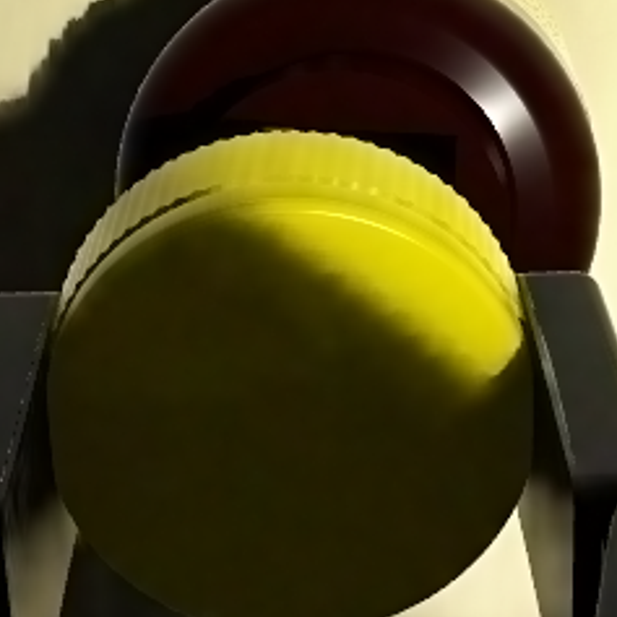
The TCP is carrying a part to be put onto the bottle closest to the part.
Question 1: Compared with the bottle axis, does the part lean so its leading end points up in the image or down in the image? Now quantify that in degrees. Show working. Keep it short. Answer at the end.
Leading end at x=291, y=350
10 mm back along its center line: x=291, y=405
If it were straight, that would be at x=277, y=381
The difference has a component of 24.3 px down in the image
At about 12.02 px/mm, that's 24.3 / 12.02 = 2.0 mm
Its back end leans asin(2.0 / 10) = 12° that way, so its leading end points up in the image
Answer: up, 12°

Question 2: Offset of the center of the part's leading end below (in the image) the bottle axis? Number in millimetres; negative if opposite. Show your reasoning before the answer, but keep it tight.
Leading end at x=291, y=350, bottle at x=339, y=241
Gap along the axis ≈ 17.7 mm
Pushed straight on, it lands at x=310, y=302
Its miss has a component of 62.1 px down in the image
Scale that way ≈ 10.42 px/mm
Offset = 62.1 / 10.42 = 6.0 mm
Answer: +6.0

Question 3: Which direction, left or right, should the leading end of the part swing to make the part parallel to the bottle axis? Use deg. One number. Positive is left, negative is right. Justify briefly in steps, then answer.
Leading end at x=291, y=350
10 mm back along its center line: x=291, y=405
If it were straight, that would be at x=277, y=381
The difference has a component of 12.8 px right
At about 12.39 px/mm, that's 12.8 / 12.39 = 1.0 mm
Its back end leans asin(1.0 / 10) = 6° that way, so its leading end points left
Answer: -6

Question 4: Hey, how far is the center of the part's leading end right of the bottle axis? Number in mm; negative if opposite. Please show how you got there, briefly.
Leading end at x=291, y=350, bottle at x=339, y=241
Gap along the axis ≈ 17.7 mm
Pushed straight on, it lands at x=310, y=302
Its miss has a component of 28.6 px left
Scale that way ≈ 10.63 px/mm
Offset = 28.6 / 10.63 = 2.7 mm
Answer: -2.7

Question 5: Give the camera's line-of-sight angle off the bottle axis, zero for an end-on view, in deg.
12°

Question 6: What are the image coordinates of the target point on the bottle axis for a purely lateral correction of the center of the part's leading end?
x=322, y=282
